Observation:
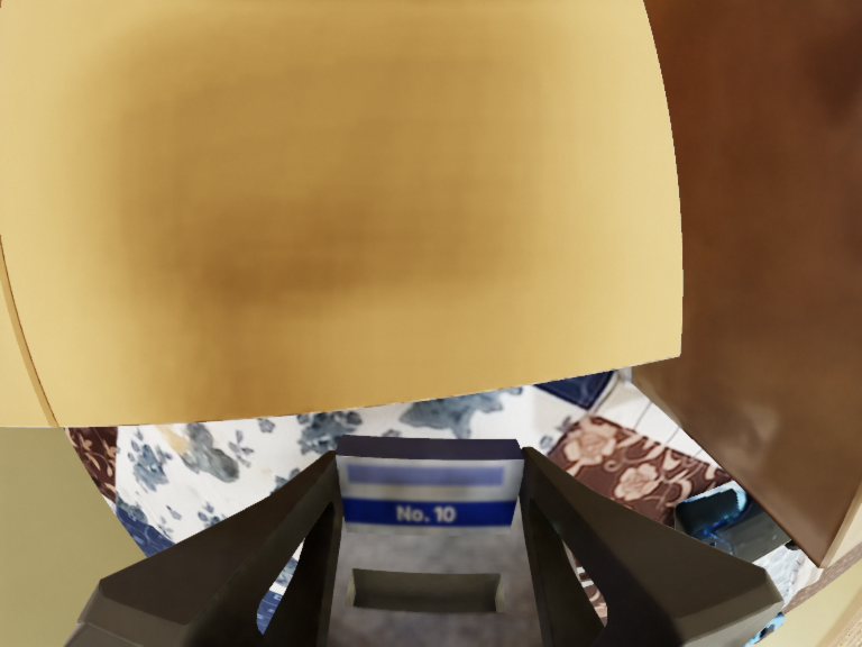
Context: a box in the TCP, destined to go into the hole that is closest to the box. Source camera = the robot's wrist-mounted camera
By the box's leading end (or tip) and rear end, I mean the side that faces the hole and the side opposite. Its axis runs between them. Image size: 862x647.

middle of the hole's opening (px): (425, 592)
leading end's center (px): (428, 523)
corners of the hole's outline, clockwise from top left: (351, 568), (500, 572), (506, 611), (344, 606)
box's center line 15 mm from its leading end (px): (429, 484)
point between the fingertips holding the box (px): (430, 467)
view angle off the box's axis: 50°
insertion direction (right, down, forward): [-0.04, 0.95, 0.30]
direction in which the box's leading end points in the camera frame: [-0.03, 0.98, 0.21]
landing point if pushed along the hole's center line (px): (424, 584)
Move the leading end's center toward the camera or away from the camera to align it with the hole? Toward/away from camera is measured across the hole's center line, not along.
toward
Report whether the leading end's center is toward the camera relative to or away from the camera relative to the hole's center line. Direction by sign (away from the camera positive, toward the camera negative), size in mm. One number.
+3.6
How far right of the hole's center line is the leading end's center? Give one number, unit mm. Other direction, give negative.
-0.5
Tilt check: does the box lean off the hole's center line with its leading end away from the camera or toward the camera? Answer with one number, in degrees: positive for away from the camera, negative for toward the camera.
-5
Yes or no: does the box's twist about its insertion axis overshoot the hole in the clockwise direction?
No
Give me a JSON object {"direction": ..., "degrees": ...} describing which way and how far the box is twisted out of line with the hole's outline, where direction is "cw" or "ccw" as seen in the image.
{"direction": "ccw", "degrees": 2}
